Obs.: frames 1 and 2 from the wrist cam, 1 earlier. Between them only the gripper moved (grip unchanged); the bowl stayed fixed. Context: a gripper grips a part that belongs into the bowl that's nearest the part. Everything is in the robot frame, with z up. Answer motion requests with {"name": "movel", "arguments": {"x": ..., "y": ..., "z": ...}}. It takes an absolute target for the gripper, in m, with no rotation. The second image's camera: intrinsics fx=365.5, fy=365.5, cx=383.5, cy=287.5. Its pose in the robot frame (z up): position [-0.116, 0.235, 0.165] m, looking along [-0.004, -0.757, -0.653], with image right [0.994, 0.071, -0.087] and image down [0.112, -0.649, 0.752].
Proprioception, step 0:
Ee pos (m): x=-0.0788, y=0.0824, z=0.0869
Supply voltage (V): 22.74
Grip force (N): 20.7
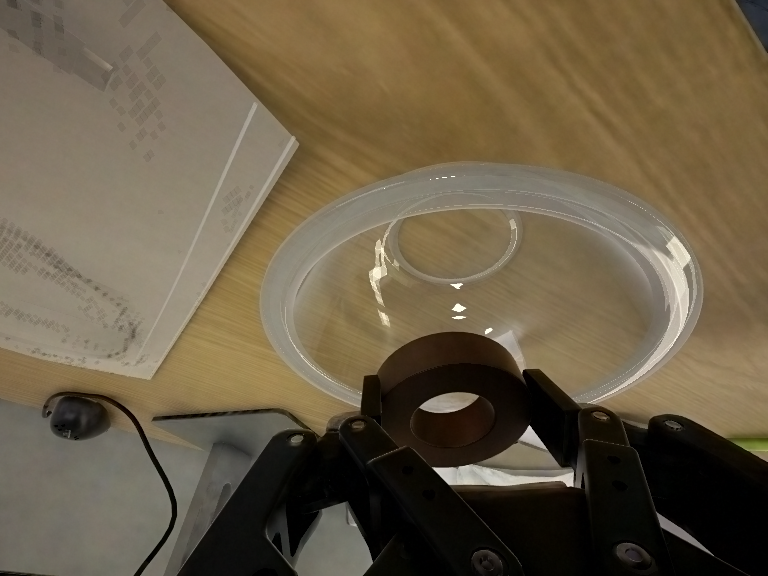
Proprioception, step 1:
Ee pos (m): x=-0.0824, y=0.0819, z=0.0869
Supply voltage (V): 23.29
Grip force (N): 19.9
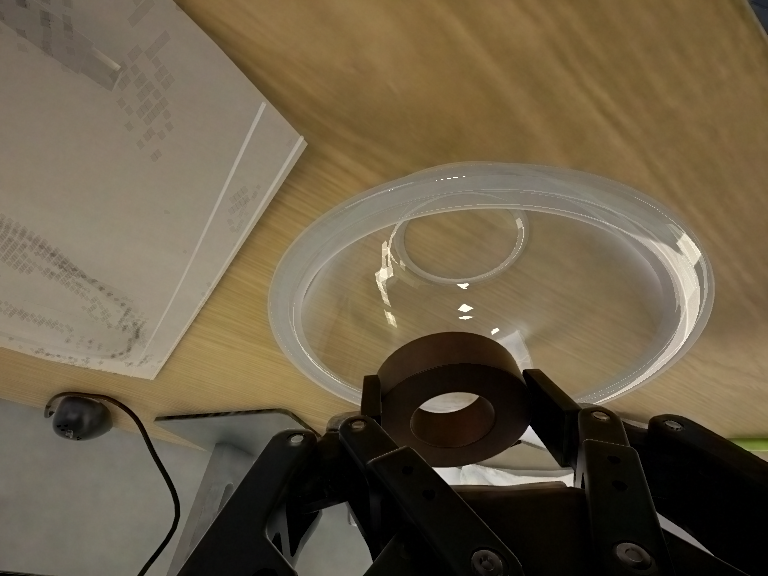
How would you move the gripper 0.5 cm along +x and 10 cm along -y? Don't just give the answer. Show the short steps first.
Now at x=-0.0824, y=0.0819, z=0.0869
Move by x=0.0050, y=-0.1000, z=0.0000
x: -0.0824 + 0.0050 = -0.0774
y: 0.0819 - 0.1000 = -0.0181
z: 0.0869 + 0.0000 = 0.0869
So: {"name": "movel", "arguments": {"x": -0.0774, "y": -0.0181, "z": 0.0869}}
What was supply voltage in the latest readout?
23.29 V
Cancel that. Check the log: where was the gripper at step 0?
x=-0.0788, y=0.0824, z=0.0869
